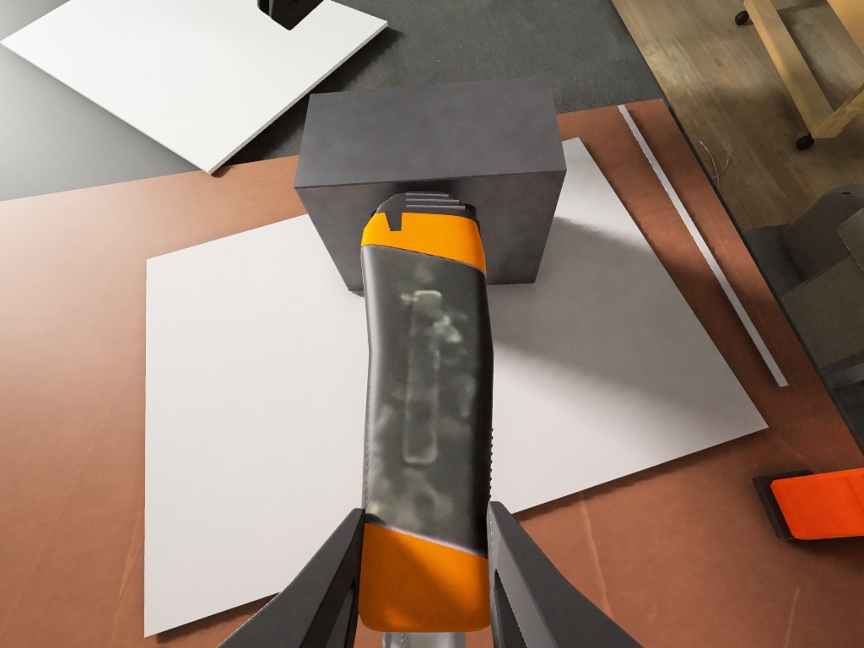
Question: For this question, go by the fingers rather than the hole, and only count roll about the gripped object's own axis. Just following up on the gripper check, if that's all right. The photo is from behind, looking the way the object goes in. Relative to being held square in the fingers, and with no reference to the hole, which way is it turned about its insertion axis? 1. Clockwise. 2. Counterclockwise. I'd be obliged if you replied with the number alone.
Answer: 2
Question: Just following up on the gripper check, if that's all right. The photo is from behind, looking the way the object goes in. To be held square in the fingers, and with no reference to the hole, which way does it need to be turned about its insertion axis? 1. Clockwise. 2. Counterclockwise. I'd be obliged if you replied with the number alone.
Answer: 1
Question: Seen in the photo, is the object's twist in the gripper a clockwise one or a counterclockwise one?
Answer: It's a counterclockwise twist.
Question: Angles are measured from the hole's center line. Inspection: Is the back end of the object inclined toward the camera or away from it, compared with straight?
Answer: The back end is inclined 5° toward the camera.
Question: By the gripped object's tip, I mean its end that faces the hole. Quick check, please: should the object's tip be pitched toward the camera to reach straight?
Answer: Yes
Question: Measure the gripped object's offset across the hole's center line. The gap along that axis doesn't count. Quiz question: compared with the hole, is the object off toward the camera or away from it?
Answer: Toward it
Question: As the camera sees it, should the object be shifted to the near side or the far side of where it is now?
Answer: the far side
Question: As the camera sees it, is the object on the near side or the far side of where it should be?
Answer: the near side
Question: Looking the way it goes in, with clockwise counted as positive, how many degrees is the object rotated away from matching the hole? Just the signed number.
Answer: +4
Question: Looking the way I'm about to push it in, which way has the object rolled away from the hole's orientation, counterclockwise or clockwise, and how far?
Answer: Clockwise, 4°.
